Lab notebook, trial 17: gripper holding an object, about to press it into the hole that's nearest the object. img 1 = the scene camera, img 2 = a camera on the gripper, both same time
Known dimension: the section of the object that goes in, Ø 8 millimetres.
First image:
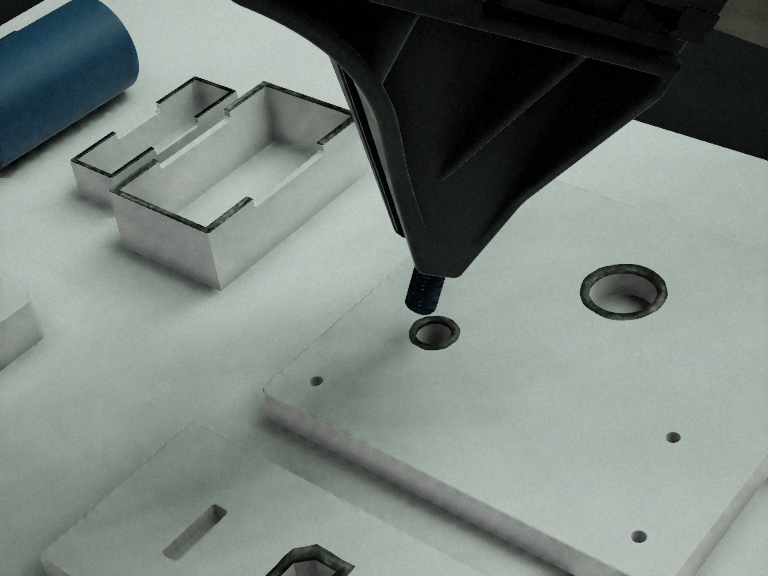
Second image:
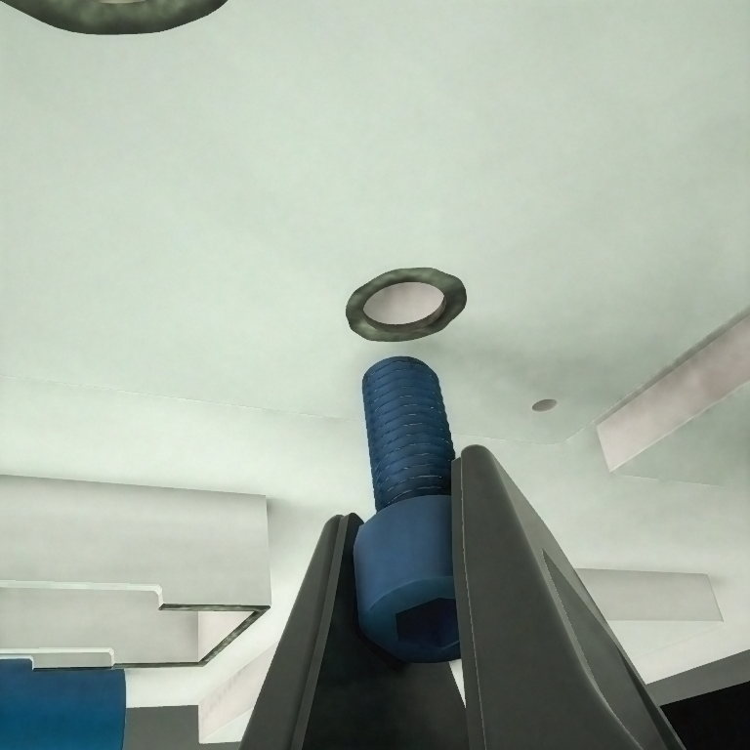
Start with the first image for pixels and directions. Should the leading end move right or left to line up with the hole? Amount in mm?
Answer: Right, 2 mm
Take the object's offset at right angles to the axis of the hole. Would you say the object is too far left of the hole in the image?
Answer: Yes
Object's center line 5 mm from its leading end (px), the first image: (424, 290)
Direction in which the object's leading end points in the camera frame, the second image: [-0.09, -0.65, 0.75]
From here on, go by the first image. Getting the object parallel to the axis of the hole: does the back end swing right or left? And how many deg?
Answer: Left, 17 degrees
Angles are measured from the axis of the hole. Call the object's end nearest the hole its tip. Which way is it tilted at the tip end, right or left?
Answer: left
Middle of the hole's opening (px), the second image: (404, 308)
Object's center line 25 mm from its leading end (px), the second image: (434, 588)
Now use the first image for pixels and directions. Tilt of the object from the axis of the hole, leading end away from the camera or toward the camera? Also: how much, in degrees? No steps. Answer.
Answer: Away, 3 degrees
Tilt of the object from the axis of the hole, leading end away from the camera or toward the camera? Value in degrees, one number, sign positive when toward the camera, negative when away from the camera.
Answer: -3
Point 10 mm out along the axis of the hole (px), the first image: (429, 301)
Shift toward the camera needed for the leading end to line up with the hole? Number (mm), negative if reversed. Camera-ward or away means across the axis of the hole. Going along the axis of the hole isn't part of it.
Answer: 2
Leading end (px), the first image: (420, 304)
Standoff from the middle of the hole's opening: 8 mm
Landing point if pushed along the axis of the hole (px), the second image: (390, 325)
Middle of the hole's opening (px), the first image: (433, 332)
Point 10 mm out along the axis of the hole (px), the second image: (418, 388)
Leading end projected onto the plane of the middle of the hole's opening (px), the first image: (423, 327)
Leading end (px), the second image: (400, 384)
